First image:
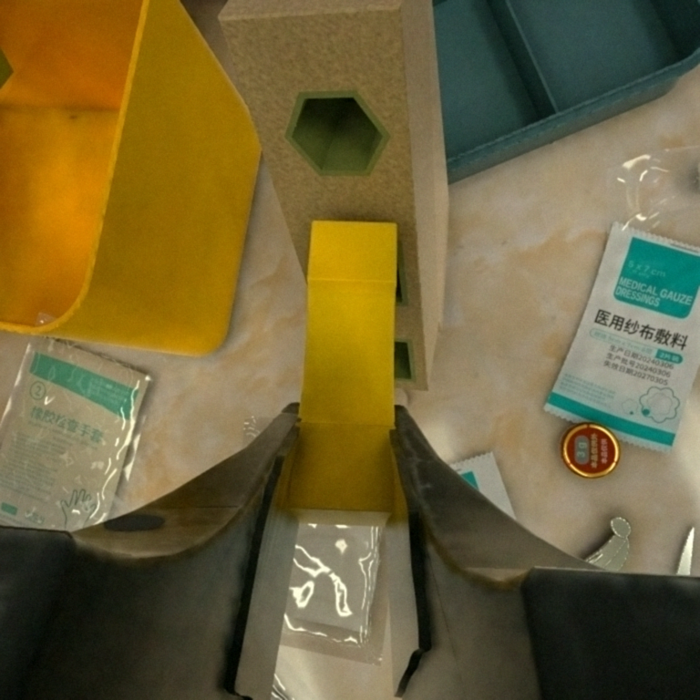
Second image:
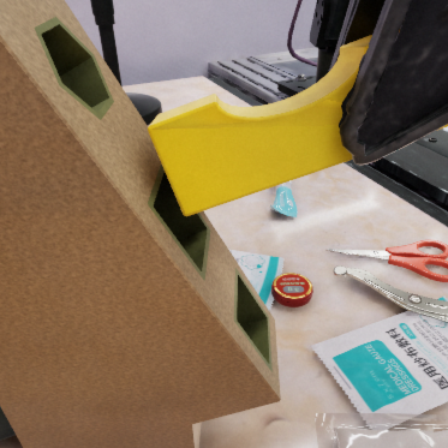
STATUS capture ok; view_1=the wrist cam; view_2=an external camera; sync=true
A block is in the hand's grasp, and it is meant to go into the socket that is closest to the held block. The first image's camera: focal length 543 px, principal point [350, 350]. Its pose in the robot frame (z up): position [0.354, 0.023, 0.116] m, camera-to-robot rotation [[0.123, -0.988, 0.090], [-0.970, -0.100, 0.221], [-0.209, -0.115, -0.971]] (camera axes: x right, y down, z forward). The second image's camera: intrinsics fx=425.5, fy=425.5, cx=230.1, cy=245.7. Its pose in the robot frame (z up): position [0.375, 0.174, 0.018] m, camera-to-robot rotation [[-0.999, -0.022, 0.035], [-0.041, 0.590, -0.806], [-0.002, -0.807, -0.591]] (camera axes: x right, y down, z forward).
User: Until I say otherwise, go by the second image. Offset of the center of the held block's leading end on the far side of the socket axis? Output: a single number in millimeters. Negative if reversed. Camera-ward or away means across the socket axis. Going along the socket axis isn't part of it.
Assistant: -6.4
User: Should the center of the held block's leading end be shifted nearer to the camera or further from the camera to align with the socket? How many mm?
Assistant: 6.4 mm further
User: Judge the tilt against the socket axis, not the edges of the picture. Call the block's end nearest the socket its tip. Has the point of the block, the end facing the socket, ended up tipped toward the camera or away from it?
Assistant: Toward the camera
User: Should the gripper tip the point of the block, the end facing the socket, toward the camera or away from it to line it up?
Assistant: Away from it
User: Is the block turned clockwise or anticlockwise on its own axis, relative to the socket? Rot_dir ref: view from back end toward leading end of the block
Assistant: Clockwise
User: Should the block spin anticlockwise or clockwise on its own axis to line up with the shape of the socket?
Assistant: Anticlockwise
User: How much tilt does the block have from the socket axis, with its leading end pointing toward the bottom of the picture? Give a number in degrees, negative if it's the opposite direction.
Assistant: -5.2
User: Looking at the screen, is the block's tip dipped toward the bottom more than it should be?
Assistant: No
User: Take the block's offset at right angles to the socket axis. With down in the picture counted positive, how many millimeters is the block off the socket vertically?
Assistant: -16.5 mm
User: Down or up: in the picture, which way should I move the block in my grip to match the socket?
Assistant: down
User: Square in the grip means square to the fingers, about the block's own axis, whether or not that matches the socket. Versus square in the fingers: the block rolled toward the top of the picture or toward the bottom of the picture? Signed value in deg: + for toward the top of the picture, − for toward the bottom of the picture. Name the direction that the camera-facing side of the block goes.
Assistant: +0.5
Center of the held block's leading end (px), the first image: [354, 248]
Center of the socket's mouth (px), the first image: [363, 273]
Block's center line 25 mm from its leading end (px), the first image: [350, 324]
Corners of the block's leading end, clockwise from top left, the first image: [311, 218], [396, 221], [390, 274], [317, 271]
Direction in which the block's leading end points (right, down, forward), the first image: [0.04, -0.91, 0.42]
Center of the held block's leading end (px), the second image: [169, 164]
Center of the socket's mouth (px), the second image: [183, 218]
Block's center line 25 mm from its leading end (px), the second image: [250, 135]
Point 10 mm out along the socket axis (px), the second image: [211, 206]
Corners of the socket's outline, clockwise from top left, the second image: [165, 166], [207, 228], [201, 272], [153, 206]
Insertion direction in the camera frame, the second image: [-0.89, 0.35, 0.30]
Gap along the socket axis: 5.9 mm
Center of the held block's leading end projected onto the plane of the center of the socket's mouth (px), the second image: [152, 172]
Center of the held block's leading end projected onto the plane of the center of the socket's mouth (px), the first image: [358, 234]
